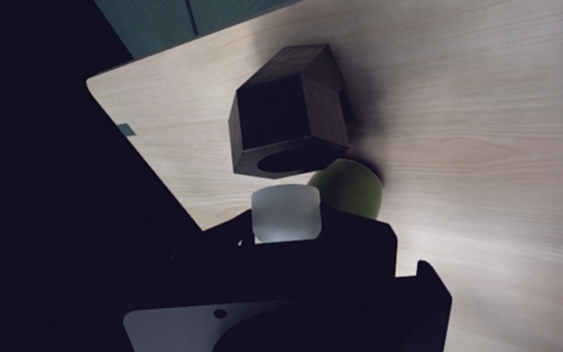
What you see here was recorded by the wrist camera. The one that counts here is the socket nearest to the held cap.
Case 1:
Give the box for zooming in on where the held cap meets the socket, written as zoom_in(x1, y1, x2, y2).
zoom_in(190, 110, 350, 270)
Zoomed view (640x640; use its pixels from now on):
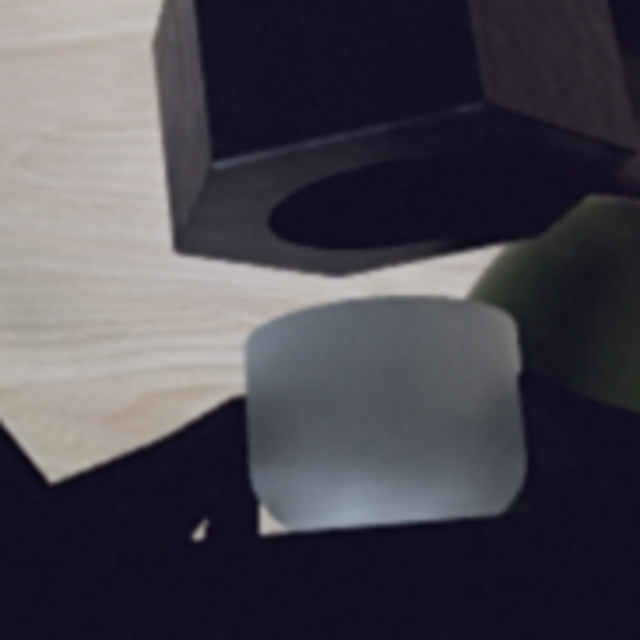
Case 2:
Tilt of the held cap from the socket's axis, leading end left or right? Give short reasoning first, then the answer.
Leading end at (379, 339)
20 mm back along its center line: (387, 463)
If it were straight, that would be at (398, 464)
The difference has a component of 10.2 px left
At about 6.46 px/mm, that's 10.2 / 6.46 = 1.6 mm
Its rear end leans asin(1.6 / 20) = 5° that way, so its leading end points right
Answer: right
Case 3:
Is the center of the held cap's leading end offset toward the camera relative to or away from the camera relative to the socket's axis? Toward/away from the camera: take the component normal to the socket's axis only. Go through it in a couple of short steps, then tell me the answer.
Leading end at (379, 339), socket at (398, 207)
Gap along the axis ≈ 24.2 mm
Pushed straight in, it lands at (359, 198)
Its miss has a component of 15.0 px toward the camera
Scale that way ≈ 1.93 px/mm
Offset = 15.0 / 1.93 = 7.8 mm
Answer: toward
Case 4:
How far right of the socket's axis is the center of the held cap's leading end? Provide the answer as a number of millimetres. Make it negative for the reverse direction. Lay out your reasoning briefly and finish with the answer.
Leading end at (379, 339), socket at (398, 207)
Gap along the axis ≈ 24.2 mm
Pushed straight in, it lands at (359, 198)
Its miss has a component of 38.1 px left
Scale that way ≈ 5.95 px/mm
Offset = 38.1 / 5.95 = 6.4 mm
Answer: -6.4
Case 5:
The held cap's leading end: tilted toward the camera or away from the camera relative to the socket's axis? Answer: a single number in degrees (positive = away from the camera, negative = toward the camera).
5
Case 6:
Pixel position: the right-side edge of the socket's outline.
(529, 187)
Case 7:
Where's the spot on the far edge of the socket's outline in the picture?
(403, 245)
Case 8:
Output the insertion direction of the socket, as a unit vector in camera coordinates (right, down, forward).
[-0.14, -0.95, 0.28]
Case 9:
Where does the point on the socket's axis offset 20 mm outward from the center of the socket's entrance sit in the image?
(416, 320)
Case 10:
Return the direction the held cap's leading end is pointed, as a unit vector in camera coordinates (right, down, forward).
[-0.06, -0.93, 0.36]
